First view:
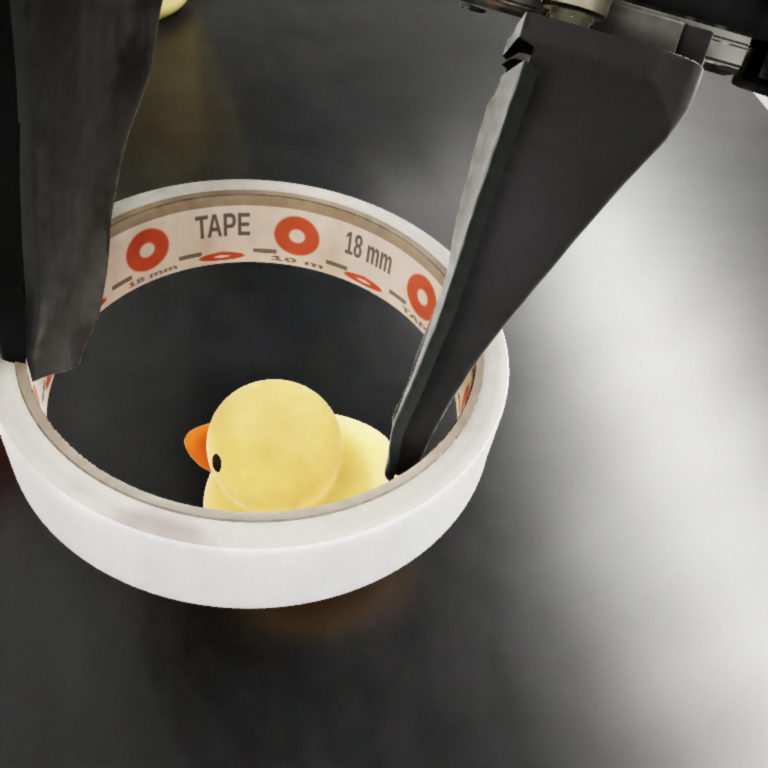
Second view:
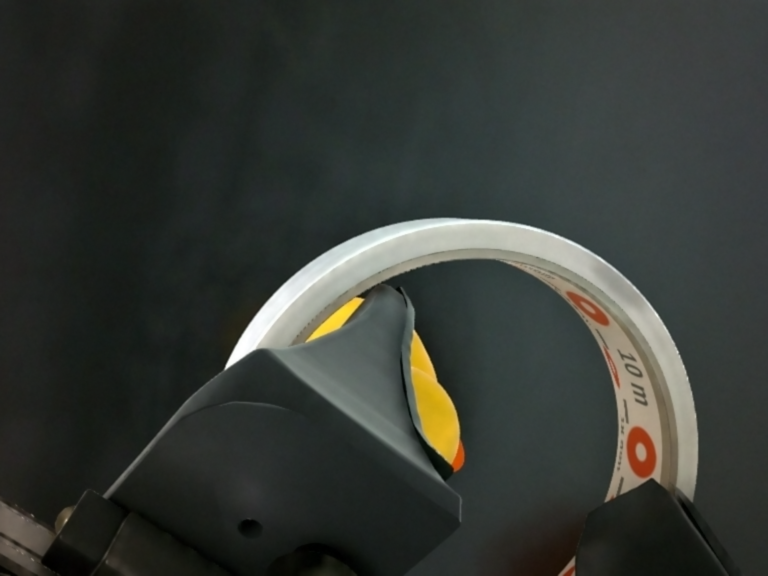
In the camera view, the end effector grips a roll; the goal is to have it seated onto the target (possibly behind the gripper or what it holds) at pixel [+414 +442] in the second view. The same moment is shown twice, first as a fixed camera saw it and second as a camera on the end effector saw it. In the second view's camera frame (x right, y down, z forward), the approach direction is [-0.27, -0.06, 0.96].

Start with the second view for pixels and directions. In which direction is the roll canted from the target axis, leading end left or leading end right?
right
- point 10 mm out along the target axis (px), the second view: [431, 456]
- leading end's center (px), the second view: [441, 449]
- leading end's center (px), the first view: [258, 393]
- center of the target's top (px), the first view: [275, 408]
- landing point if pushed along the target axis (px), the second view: [431, 441]
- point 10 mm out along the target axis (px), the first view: [275, 376]
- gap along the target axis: 6.2 mm
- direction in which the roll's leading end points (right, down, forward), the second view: [-0.23, -0.11, 0.97]
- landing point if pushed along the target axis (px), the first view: [258, 413]

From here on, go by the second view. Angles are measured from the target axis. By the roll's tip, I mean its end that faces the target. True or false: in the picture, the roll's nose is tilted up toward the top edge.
True
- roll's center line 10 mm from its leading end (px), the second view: [458, 466]

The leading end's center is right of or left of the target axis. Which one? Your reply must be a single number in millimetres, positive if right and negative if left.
3.5

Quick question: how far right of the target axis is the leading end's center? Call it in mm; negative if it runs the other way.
3.5
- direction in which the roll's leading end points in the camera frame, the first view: [-0.12, 0.67, 0.73]
